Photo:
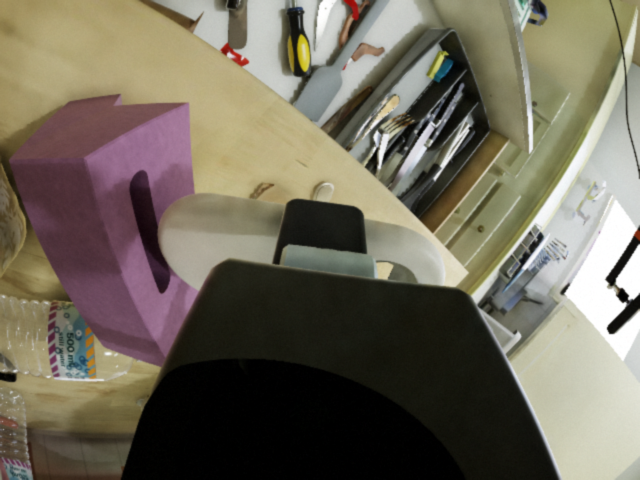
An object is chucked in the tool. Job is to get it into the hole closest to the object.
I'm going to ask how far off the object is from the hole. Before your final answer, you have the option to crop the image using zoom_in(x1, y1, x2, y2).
zoom_in(70, 90, 280, 300)
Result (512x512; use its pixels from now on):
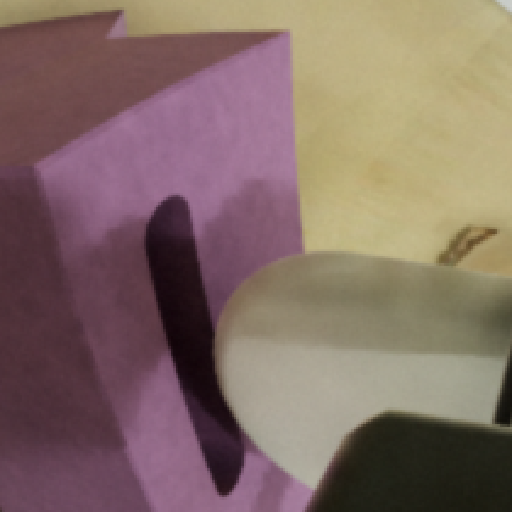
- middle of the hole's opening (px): [198, 364]
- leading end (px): [223, 372]
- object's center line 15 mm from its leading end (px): [306, 391]
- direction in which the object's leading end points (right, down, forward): [-0.98, -0.18, 0.00]
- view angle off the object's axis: 59 degrees
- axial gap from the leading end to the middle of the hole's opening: 1.7 mm
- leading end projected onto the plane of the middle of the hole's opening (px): [214, 370]
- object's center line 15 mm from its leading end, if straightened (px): [308, 386]
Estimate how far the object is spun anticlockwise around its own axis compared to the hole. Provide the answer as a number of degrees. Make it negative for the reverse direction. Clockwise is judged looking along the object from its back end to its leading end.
6
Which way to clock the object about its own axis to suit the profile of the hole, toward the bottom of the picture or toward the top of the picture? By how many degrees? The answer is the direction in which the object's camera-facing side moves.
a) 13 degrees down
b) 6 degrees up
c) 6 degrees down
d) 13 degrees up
b
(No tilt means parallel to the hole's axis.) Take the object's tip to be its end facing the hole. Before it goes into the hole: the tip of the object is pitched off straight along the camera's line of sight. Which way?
Away from the lens
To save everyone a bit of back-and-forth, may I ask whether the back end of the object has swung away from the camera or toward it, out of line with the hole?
Toward
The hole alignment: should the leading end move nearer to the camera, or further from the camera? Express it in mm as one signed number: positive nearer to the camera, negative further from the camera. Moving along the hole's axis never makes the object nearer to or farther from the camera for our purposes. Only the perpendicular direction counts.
5.2
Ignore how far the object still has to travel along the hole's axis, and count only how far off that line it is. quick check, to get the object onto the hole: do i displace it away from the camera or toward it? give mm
toward the camera, 5.2 mm
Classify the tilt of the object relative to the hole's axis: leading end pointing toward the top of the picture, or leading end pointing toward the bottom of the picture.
up
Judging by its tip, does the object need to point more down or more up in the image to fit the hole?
down
